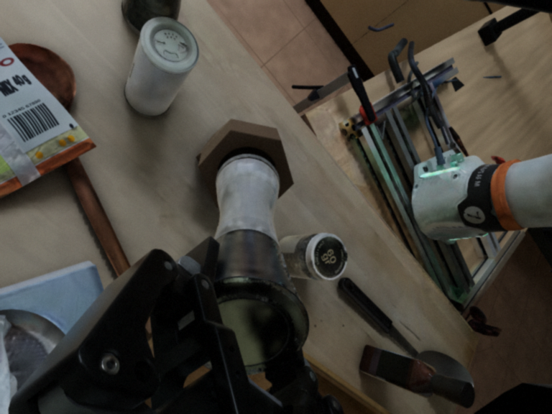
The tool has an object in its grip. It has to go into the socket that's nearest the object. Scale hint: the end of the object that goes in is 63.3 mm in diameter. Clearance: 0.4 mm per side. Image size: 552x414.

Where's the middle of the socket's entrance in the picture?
[247, 175]
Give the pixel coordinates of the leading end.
[248, 184]
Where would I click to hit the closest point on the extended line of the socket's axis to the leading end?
[248, 187]
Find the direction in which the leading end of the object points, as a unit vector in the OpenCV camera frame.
[-0.06, -0.44, 0.90]
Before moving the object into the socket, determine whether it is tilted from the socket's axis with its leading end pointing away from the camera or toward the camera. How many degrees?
Away, 4°
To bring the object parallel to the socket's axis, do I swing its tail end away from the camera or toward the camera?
Away
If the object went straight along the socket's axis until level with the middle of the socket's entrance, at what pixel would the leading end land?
[247, 173]
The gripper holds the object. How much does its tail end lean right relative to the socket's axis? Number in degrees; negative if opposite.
-2
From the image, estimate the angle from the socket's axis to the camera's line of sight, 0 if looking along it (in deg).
24°
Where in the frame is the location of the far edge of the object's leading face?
[250, 212]
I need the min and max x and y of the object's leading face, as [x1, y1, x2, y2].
[215, 153, 279, 212]
